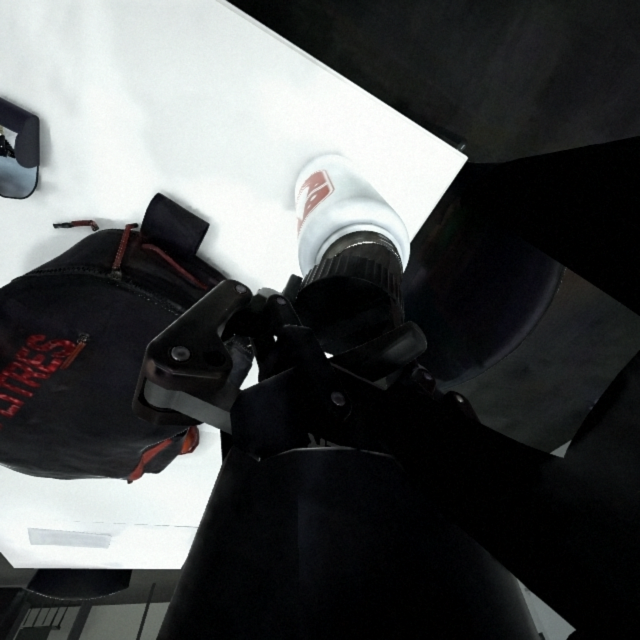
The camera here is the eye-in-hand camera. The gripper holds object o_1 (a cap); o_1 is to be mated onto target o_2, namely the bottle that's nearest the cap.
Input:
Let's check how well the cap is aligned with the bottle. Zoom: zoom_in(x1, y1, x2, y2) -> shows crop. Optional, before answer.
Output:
zoom_in(230, 160, 450, 380)
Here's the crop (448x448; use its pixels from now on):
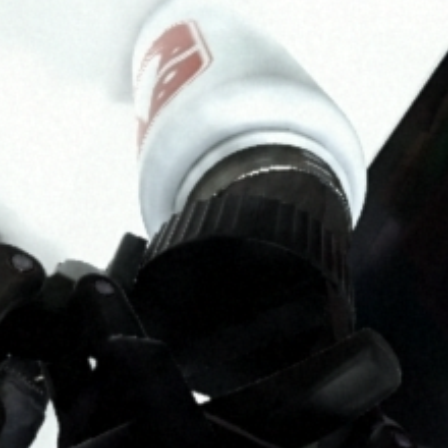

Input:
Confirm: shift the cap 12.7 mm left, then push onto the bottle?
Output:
Not yet. That move goes the wrong way. Tilt the cap's rear end 16.1° right, pivoting on its leading end. Move the cap 12.7 mm right. Then slide it straight on.
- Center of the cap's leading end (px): (244, 284)
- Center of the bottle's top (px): (271, 244)
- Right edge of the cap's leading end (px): (350, 266)
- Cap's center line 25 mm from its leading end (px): (235, 336)
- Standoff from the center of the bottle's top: 15.7 mm
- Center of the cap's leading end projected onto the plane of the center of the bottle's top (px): (237, 258)
